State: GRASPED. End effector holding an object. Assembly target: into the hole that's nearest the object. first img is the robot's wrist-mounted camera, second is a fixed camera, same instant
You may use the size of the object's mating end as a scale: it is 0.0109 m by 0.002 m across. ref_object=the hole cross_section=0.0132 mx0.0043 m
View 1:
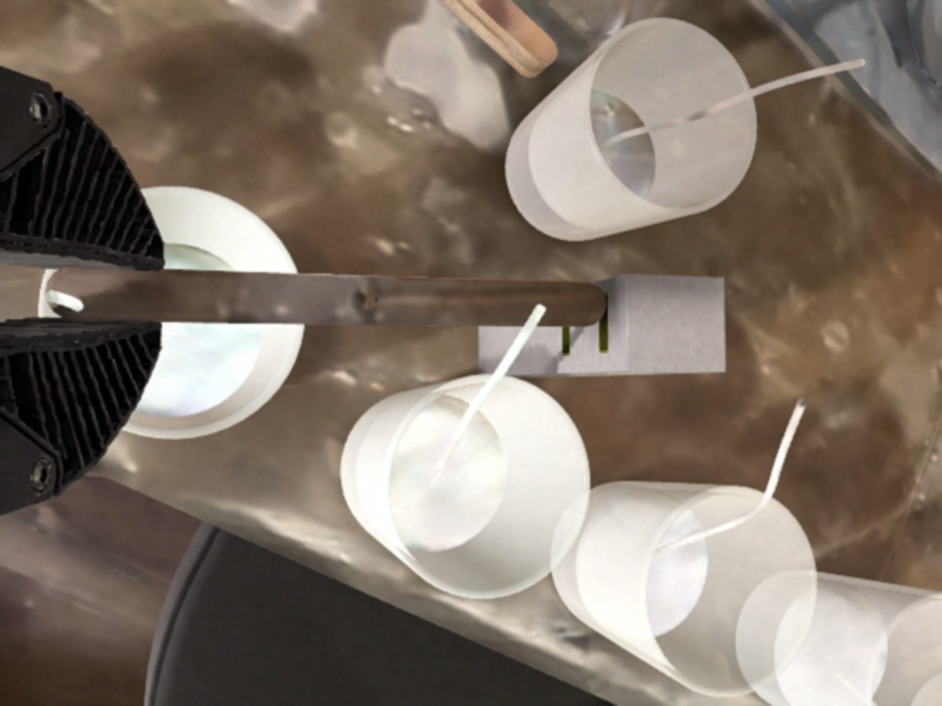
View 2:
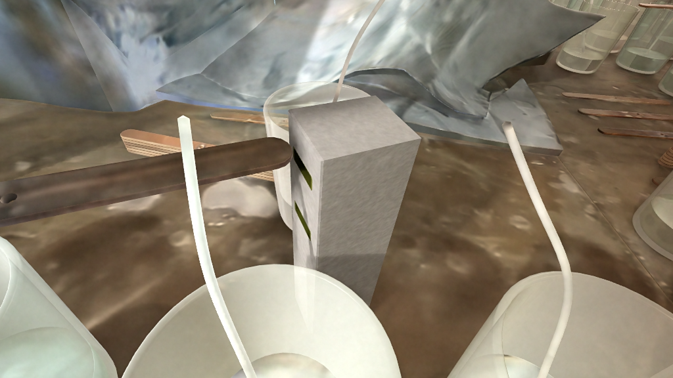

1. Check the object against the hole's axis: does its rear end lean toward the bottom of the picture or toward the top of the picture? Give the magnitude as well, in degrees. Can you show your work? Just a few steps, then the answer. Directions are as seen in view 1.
Leading end at [604, 304]
50 mm back along its center line: [407, 300]
If it were straight, that would be at [405, 298]
The difference has a component of 1.9 px toward the bottom of the picture
At about 4.48 px/mm, that's 1.9 / 4.48 = 0.4 mm
Its rear end leans asin(0.4 / 50) = 0° that way
Answer: 0°
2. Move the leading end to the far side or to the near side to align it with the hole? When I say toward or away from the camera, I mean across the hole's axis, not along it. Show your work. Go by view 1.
View 1: leading end at [604, 304], hole at [603, 323]
View 2: leading end at [291, 148], hole at [302, 167]
Let g be the gap along the axis, d the offset away from view 1's camera, and s the offset downward in view 1
s ≈ -4.6 mm
In view 1 it looks -0.2 mm out along the axis: 0.89 g + 0.46 d + 0.01 s = -0.2
In view 2 it looks -5.5 mm across the axis (down is positive): 0.68 d + 0.73 s = -5.5
Solving: g = 1.5 mm, d = -3.2 mm
Answer: Far side
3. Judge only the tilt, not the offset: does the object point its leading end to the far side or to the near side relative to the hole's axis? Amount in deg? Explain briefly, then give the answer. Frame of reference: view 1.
Leading end at [604, 304]
50 mm back along its center line: [407, 300]
If it were straight, that would be at [405, 298]
The difference has a component of 2.0 px to the near side
At about 1.17 px/mm, that's 2.0 / 1.17 = 1.7 mm
Its rear end leans asin(1.7 / 50) = 2° that way, so its leading end points to the far side
Answer: Far side, 2°
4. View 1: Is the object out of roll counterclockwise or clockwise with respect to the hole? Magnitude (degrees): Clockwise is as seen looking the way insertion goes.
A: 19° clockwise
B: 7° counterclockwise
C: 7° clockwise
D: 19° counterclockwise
C
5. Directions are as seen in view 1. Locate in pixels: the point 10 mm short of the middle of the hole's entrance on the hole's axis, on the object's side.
[566, 322]
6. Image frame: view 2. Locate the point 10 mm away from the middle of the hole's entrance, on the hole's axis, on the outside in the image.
[265, 176]
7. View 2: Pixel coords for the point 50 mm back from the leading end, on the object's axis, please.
[63, 191]
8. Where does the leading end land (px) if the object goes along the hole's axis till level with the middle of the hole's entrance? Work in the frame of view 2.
[296, 147]
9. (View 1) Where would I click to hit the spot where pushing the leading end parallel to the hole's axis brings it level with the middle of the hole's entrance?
[610, 304]
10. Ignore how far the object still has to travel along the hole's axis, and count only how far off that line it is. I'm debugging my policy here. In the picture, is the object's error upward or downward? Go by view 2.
Upward
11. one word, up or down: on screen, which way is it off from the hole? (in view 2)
up
